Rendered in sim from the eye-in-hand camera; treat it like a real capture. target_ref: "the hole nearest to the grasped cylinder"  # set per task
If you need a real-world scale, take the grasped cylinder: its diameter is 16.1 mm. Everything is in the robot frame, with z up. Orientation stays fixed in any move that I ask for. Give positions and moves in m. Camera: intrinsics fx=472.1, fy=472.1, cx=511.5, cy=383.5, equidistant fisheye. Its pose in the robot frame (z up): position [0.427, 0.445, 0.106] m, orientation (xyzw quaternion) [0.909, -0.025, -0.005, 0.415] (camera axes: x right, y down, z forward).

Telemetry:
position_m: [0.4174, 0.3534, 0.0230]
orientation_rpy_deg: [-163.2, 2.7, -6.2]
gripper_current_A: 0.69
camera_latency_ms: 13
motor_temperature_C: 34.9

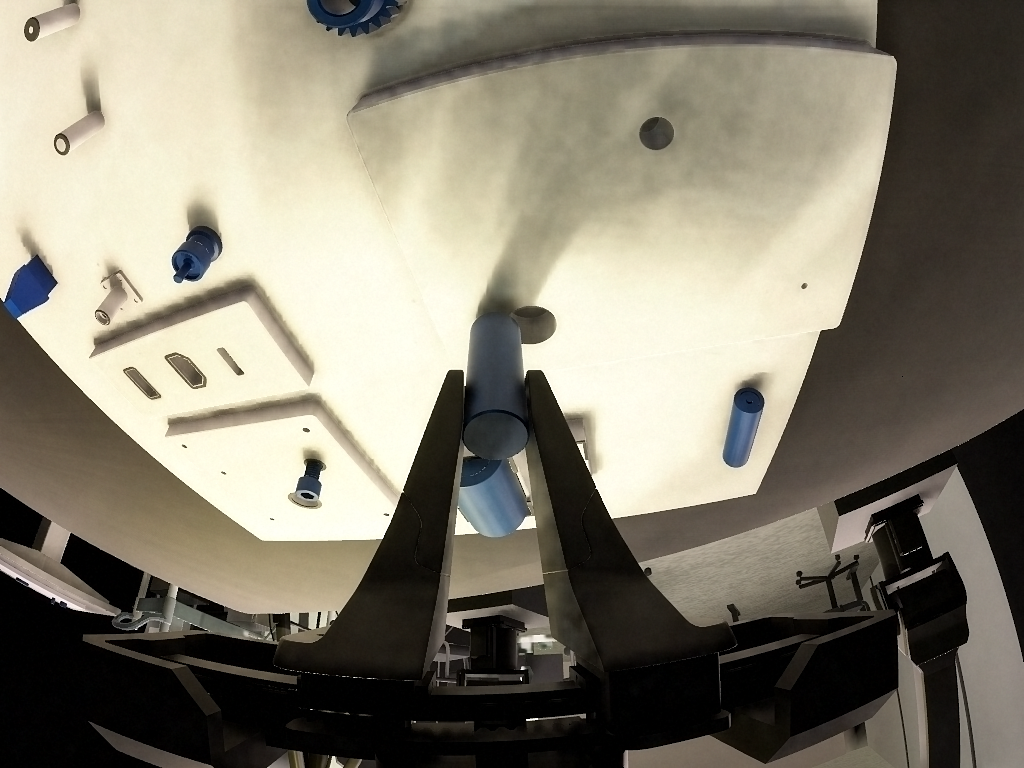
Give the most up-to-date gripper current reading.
0.69 A

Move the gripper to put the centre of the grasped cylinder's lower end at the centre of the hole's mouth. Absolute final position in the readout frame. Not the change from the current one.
[0.4290, 0.3527, 0.0193]
